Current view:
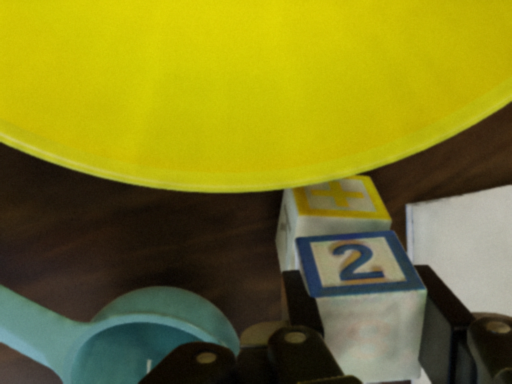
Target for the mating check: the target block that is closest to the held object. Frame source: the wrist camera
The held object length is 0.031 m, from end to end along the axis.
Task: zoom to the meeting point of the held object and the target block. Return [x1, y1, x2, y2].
[240, 154, 470, 384]
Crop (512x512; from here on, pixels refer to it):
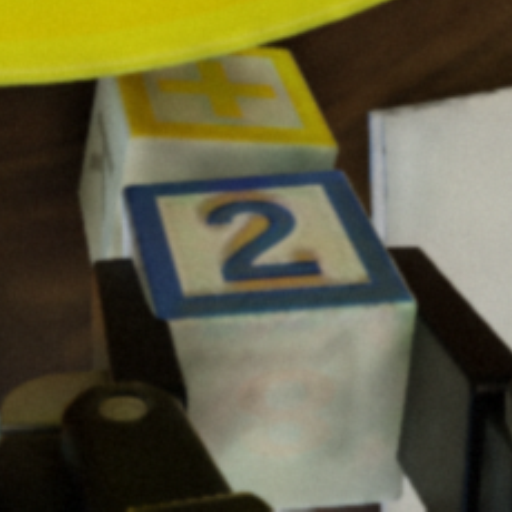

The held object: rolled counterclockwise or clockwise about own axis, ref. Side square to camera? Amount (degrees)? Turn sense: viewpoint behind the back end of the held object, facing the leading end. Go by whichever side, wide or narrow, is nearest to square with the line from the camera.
15° clockwise

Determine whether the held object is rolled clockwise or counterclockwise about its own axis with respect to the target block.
Counterclockwise

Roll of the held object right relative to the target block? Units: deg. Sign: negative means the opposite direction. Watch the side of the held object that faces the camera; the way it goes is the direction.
-10

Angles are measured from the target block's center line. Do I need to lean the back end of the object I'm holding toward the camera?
No.

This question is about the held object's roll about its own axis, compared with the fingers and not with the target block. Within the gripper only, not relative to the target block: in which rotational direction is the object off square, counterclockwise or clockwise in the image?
Counterclockwise

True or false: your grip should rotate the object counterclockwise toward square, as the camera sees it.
False

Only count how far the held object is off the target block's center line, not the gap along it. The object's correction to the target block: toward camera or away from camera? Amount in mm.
Toward camera, 2.3 mm.

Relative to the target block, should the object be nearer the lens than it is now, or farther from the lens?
Nearer

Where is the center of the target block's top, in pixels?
(215, 229)

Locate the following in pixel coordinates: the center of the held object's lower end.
(231, 268)

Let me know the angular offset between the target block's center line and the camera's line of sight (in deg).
39

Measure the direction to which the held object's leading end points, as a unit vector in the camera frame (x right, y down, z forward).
[-0.05, -0.44, 0.90]

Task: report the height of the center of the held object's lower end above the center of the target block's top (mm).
6.3

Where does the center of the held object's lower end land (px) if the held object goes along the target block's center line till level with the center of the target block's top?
(222, 240)

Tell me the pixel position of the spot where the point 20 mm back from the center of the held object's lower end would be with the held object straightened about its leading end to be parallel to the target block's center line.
(266, 370)

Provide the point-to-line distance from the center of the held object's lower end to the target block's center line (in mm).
2.3
